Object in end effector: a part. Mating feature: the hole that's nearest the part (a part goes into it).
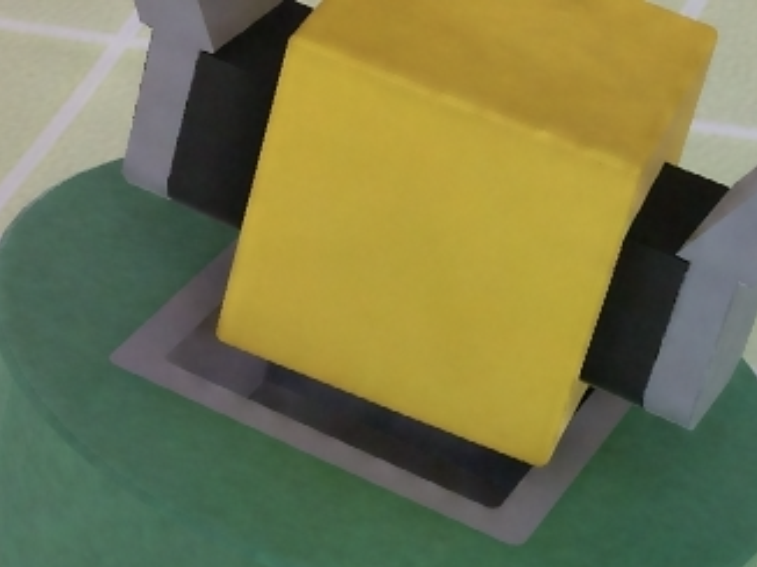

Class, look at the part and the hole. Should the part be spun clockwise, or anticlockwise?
clockwise
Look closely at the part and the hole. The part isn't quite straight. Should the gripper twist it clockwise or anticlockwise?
clockwise
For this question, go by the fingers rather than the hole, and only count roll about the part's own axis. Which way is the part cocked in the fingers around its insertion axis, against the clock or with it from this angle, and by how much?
Against the clock, 5.9°
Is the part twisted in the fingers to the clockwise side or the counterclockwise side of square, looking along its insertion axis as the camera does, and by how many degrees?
the counterclockwise side, 5.9 degrees
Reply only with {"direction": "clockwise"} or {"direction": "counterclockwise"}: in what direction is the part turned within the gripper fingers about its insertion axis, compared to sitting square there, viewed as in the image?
{"direction": "counterclockwise"}
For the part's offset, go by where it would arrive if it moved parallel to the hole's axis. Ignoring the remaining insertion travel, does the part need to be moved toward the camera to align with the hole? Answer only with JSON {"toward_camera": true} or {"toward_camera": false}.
{"toward_camera": true}
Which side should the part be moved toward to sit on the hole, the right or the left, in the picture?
left
